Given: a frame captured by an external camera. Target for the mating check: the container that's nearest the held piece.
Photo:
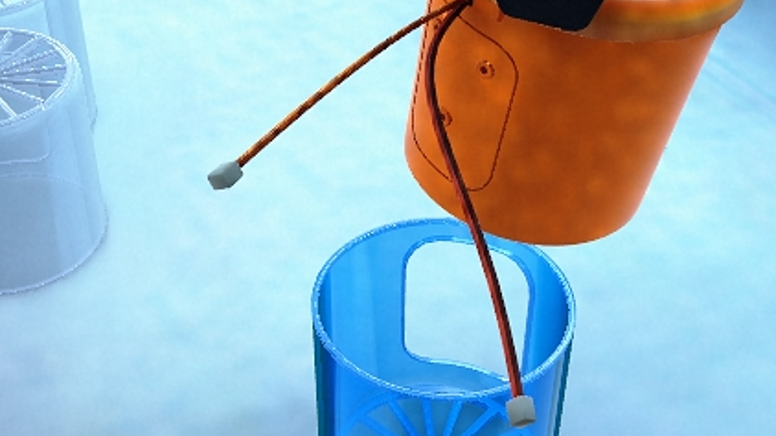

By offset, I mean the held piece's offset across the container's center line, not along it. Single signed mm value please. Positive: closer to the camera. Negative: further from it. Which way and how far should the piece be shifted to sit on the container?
9.9
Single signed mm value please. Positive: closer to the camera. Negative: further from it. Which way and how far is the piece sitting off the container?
-9.9
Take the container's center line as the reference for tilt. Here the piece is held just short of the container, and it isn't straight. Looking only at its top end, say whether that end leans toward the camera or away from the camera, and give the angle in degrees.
Toward the camera, 2°
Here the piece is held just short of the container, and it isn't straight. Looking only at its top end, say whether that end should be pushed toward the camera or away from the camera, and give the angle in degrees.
Away from the camera, 2°
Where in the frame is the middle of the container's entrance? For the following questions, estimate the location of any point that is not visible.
(442, 300)
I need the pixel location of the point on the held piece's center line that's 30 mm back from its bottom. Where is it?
(558, 42)
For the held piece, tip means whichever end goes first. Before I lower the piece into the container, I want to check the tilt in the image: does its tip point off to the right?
No
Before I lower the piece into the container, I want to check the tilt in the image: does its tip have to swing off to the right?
Yes
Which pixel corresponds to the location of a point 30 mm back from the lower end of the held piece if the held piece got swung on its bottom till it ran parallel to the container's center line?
(534, 35)
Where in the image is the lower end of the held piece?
(523, 162)
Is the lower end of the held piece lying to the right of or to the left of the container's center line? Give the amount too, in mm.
right, 14.7 mm
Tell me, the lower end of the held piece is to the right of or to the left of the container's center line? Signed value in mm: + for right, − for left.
14.7
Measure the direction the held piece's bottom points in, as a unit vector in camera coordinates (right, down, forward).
[-0.13, 0.76, 0.64]
